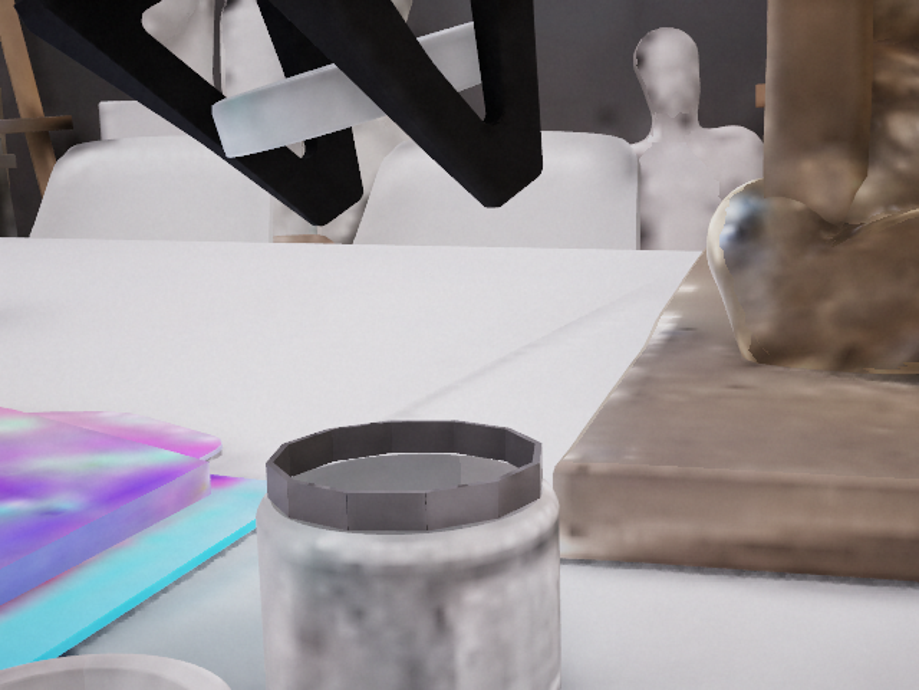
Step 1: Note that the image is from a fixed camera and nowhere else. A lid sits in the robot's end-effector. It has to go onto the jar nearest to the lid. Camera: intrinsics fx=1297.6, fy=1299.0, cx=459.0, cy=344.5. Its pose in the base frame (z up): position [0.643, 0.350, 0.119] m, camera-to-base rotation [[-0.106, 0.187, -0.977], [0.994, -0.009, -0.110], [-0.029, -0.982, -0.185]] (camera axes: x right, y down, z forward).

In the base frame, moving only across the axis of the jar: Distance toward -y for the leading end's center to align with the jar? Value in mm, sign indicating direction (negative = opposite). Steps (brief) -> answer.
Move to the right ≈ 4.8 mm, along [-0.17, 0.99, 0.00]
Move further from the camera ≈ -24.4 mm, along [-0.99, -0.17, 0.00]
y: 4.8 × 0.99 + -24.4 × -0.17 = 8.9 mm
Final answer: -8.9

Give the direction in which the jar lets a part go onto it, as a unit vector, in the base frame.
[0.00, 0.00, -1.00]

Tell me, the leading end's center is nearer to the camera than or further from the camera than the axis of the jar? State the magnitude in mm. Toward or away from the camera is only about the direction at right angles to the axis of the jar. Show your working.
Leading end at x=368, y=111, jar at x=406, y=452
Gap along the axis ≈ 65.7 mm
Pushed straight on, it lands at x=381, y=423
Its miss has a component of 30.1 px further from the camera
Scale that way ≈ 1.24 px/mm
Offset = 30.1 / 1.24 = 24.3 mm
Final answer: 24.3 mm further

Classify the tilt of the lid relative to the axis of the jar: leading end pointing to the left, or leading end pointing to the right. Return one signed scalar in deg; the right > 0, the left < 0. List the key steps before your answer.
Leading end at x=368, y=111
10 mm back along its center line: x=353, y=63
If it were straight, that would be at x=366, y=61
The difference has a component of 12.9 px to the left
At about 4.93 px/mm, that's 12.9 / 4.93 = 2.6 mm
Its top leans asin(2.6 / 10) = 15° that way, so its leading end points to the right
Final answer: 15

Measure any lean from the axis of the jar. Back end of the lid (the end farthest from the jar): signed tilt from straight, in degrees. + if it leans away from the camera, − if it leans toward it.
-3°

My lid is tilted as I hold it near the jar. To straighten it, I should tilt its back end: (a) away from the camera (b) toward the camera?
a

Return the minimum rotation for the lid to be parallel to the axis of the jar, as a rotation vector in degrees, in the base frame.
[-15, -5, 0]

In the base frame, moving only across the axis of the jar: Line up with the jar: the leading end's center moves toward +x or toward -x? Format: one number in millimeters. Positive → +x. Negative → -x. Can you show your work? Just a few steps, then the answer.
Move to the right ≈ 4.8 mm, along [-0.17, 0.99, 0.00]
Move further from the camera ≈ -24.4 mm, along [-0.99, -0.17, 0.00]
x: 4.8 × -0.17 + -24.4 × -0.99 = 23.3 mm
Final answer: 23.3

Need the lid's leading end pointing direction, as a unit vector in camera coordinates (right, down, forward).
[0.29, 0.93, 0.24]

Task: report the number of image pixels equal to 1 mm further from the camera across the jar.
1.4

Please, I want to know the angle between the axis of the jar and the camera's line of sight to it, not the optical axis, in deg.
75

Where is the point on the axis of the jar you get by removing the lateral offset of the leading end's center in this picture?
x=393, y=111
